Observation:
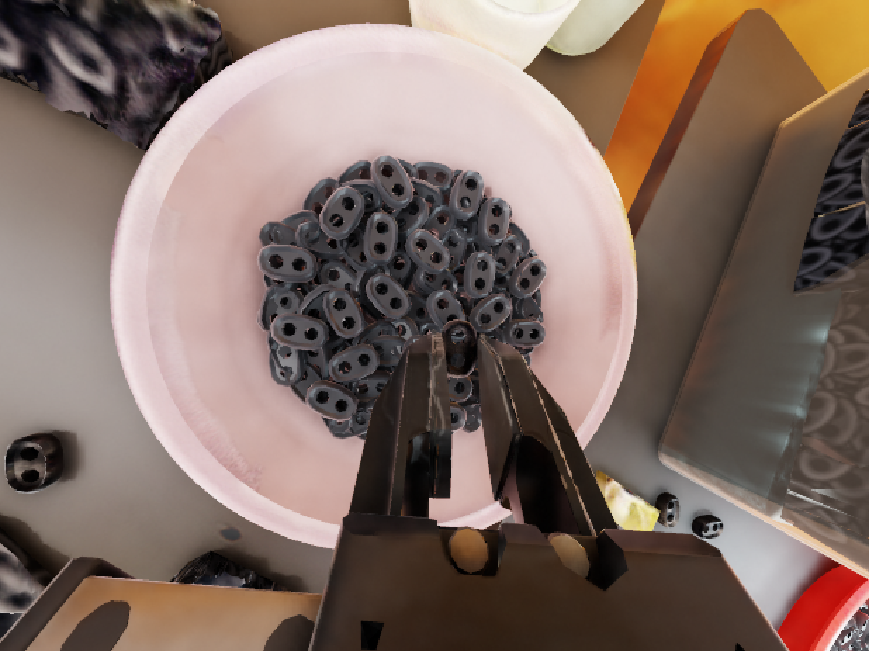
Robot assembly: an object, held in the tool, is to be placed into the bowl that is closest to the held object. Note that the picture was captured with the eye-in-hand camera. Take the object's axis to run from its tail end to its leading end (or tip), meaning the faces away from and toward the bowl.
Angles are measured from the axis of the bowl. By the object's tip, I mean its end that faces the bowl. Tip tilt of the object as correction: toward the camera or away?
As correction, the tip should be tilted 16° toward the camera.
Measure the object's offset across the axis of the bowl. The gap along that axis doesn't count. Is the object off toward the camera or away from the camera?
away from the camera
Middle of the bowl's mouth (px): (432, 301)
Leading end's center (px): (457, 347)
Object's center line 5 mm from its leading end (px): (458, 349)
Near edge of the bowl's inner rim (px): (155, 270)
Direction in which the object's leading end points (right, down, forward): [0.05, -0.07, 1.00]
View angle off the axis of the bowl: 16°
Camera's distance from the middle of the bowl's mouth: 10.9 cm
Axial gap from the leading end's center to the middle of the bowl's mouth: 4 mm
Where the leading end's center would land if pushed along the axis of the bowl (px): (453, 346)
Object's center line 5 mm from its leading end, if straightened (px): (462, 349)
